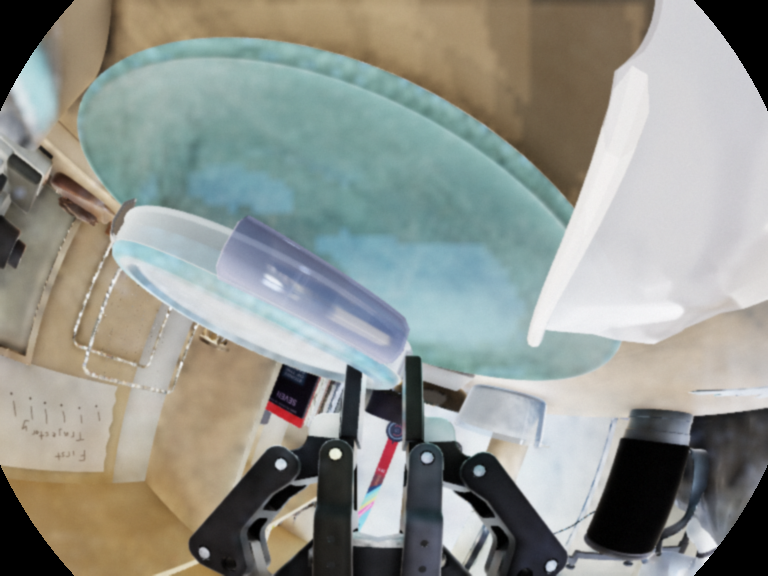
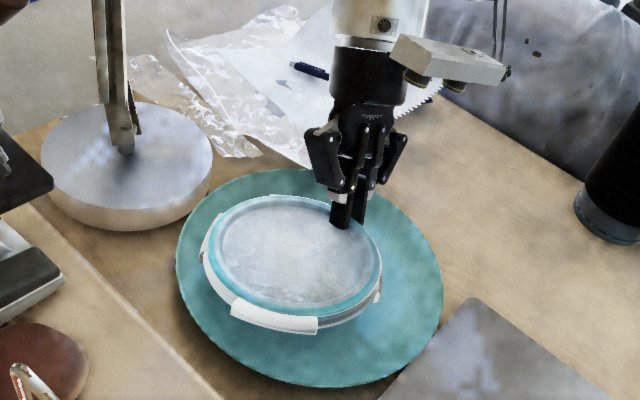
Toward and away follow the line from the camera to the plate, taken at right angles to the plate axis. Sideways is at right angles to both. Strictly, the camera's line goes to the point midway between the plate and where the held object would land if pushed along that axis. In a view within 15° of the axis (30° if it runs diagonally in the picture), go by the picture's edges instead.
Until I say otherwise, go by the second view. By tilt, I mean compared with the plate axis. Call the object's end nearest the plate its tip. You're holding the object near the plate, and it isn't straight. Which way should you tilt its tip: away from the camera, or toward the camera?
away

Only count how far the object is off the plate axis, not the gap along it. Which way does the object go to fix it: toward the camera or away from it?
Away from the camera, 21.4 mm.

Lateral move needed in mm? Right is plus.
21.5 mm

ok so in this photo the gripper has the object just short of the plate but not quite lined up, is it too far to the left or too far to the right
too far to the left

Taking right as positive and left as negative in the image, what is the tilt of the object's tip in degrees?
3.0°
